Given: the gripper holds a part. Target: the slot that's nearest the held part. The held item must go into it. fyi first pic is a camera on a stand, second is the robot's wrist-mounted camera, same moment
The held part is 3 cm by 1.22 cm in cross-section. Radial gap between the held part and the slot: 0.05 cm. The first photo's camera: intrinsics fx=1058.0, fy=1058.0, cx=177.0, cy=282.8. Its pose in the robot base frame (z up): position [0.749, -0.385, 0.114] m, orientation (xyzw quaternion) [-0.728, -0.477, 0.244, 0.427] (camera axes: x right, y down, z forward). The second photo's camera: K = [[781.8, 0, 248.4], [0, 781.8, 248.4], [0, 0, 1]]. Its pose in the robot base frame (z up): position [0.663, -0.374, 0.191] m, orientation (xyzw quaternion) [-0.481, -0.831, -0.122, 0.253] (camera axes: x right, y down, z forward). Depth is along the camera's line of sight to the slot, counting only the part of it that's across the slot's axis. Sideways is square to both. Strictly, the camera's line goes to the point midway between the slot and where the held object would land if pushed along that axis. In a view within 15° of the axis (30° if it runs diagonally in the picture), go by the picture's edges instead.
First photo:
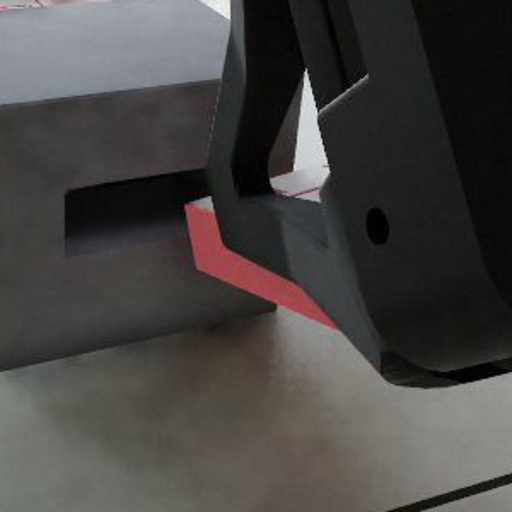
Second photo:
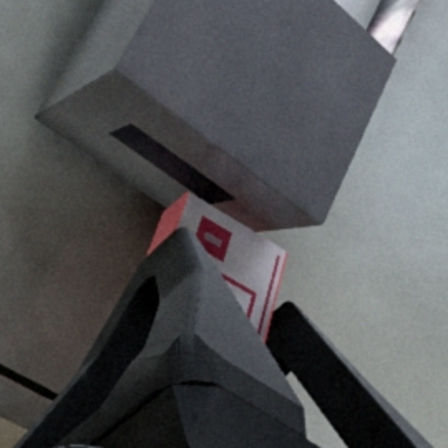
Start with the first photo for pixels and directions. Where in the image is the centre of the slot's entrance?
(147, 210)
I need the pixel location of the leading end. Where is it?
(263, 214)
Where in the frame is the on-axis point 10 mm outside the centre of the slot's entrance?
(171, 235)
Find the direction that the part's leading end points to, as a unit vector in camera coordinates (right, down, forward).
[-0.41, -0.20, 0.89]
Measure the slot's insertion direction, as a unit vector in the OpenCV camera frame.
[-0.43, -0.49, 0.76]
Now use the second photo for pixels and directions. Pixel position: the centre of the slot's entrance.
(173, 166)
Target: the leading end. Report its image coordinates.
(226, 231)
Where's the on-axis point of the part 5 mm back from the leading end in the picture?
(221, 247)
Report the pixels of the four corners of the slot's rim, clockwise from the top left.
(108, 133), (131, 123), (237, 199), (209, 204)
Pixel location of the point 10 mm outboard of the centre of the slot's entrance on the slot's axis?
(154, 202)
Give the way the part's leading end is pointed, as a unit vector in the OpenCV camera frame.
[0.23, -0.80, 0.55]
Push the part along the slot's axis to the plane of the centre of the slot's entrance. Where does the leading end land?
(235, 213)
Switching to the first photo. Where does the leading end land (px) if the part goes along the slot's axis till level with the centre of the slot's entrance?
(249, 201)
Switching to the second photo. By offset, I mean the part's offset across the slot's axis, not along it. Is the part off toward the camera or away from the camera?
away from the camera
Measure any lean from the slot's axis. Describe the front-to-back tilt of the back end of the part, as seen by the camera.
Leaning toward the camera
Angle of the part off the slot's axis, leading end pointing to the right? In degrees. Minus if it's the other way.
-6
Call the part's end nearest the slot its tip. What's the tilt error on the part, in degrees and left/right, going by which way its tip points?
6° left
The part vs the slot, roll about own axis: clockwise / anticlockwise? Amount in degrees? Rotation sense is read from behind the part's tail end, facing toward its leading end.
Anticlockwise, 7°
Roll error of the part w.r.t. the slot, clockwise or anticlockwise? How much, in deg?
Anticlockwise, 7°
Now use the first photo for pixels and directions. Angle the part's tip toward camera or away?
toward
